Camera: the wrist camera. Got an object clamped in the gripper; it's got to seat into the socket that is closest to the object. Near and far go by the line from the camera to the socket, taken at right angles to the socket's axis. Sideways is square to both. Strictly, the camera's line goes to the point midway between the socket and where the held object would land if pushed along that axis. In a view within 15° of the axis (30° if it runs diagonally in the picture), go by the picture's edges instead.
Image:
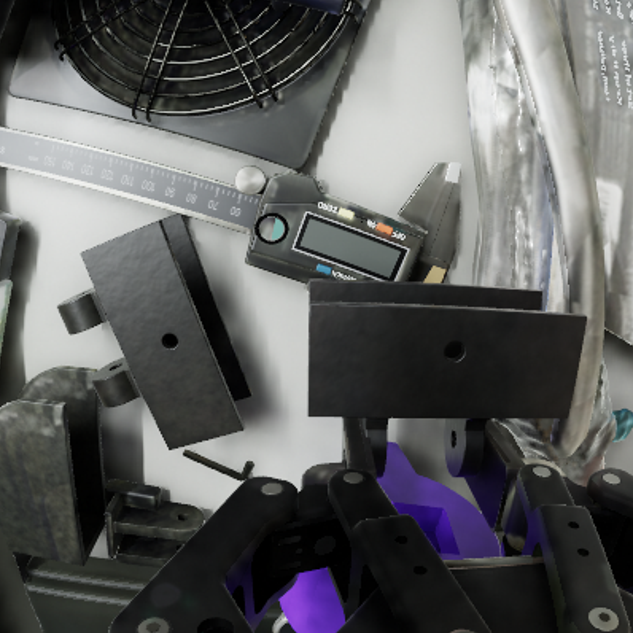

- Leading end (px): [414, 472]
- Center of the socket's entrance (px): [401, 524]
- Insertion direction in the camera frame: [-0.18, 0.90, 0.40]
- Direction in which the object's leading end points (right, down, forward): [-0.02, 0.93, 0.38]

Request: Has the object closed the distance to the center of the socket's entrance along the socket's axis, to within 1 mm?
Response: No
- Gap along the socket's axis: 21.2 mm
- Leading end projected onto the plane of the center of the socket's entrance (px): [396, 522]

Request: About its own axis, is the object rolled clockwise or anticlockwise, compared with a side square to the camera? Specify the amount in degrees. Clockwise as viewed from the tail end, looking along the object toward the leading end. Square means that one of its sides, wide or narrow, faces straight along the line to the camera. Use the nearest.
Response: 14 degrees anticlockwise

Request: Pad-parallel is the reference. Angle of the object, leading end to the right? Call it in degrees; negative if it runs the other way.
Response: 0
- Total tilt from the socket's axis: 10 degrees
